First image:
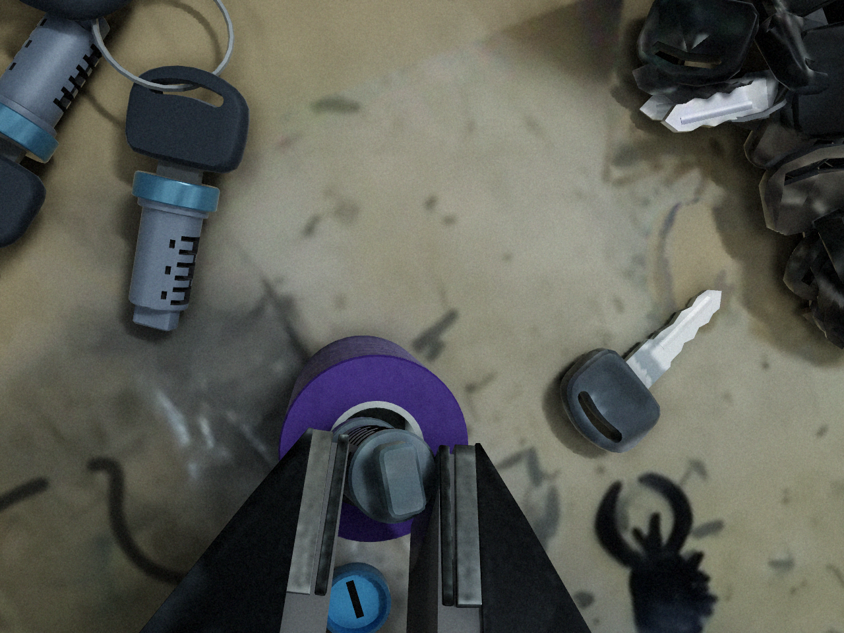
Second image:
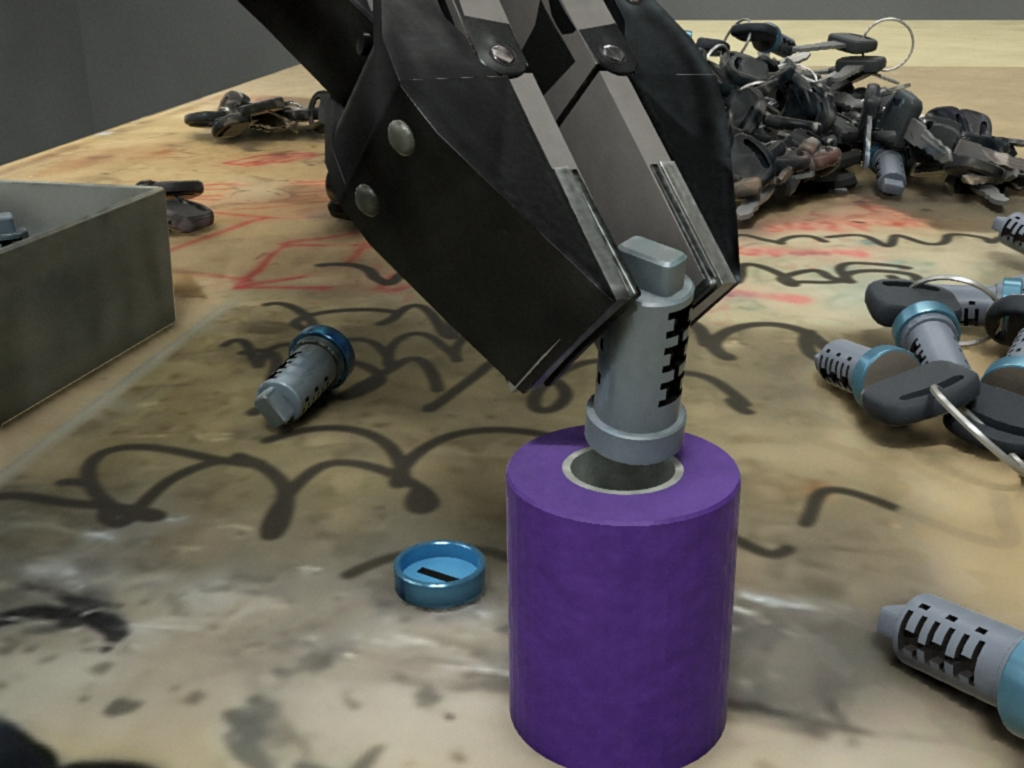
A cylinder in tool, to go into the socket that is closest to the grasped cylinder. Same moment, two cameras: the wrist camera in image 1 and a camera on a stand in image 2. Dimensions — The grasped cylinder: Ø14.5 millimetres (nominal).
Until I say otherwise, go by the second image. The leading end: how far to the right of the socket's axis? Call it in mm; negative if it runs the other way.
1.5
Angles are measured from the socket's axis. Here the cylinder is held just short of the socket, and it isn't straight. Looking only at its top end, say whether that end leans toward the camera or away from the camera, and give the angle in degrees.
Toward the camera, 12.3°
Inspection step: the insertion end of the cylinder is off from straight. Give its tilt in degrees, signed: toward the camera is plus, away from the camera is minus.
-12.3°
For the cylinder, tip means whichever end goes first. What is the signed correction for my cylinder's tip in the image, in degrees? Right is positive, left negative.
3.4°
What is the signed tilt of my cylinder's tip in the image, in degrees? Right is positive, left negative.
-3.4°
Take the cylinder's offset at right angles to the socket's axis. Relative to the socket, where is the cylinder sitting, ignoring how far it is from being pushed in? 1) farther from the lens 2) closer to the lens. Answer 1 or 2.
1
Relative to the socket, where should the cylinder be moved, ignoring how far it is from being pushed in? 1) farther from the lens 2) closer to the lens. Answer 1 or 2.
2
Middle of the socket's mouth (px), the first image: [375, 449]
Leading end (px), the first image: [361, 459]
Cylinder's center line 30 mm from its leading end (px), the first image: [401, 479]
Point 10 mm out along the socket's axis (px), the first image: [380, 466]
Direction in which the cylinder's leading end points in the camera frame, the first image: [-0.26, 0.13, 0.96]
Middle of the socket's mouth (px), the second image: [622, 467]
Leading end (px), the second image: [633, 436]
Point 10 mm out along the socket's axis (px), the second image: [624, 404]
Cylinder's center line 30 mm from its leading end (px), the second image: [651, 255]
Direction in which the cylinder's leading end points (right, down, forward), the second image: [-0.03, 0.83, 0.55]
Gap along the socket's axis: 4.0 mm
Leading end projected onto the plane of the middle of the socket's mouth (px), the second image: [632, 461]
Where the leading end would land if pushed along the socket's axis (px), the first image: [360, 453]
